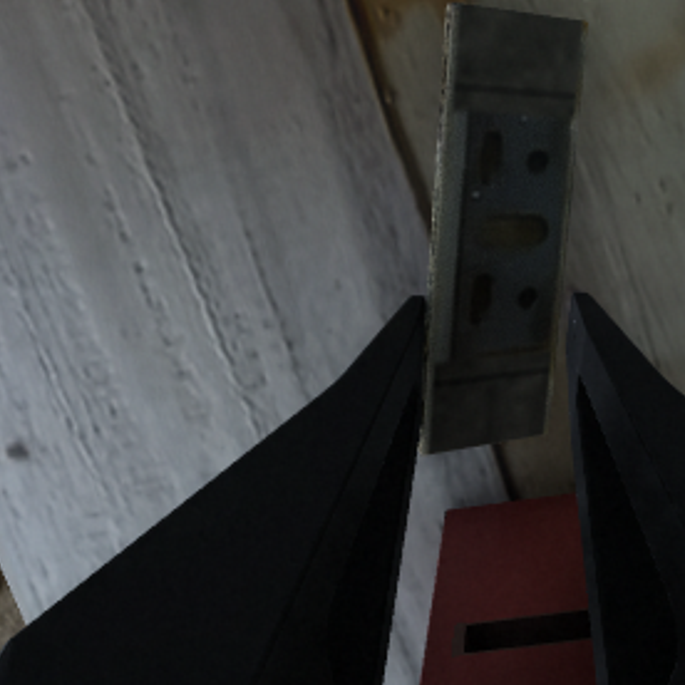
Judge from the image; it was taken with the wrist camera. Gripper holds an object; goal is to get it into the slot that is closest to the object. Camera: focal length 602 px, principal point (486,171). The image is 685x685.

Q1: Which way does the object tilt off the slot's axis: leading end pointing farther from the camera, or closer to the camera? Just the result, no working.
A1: Farther
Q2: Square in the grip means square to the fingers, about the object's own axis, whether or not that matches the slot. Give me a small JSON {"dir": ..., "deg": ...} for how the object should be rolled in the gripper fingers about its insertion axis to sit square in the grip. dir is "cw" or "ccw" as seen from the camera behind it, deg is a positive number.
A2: {"dir": "cw", "deg": 24}
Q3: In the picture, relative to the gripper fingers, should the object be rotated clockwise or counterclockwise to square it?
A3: It should be rotated clockwise.
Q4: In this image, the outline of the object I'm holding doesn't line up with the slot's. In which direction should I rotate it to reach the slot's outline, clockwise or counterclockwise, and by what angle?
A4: Clockwise, 25°.
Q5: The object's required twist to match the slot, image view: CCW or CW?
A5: CW
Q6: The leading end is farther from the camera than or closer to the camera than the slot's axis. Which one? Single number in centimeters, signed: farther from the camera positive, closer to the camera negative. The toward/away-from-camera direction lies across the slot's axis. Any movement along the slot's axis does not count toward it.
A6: 1.18
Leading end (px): (484,441)
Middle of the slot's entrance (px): (544,629)
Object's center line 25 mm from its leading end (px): (494,318)
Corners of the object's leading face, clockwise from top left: (416,447), (541,426), (549,434), (421,457)
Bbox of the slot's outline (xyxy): [463, 605, 628, 653]
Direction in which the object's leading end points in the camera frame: [-0.08, 0.99, 0.13]
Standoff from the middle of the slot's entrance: 3.13 cm
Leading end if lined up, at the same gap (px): (515,472)
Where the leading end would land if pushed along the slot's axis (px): (511,584)
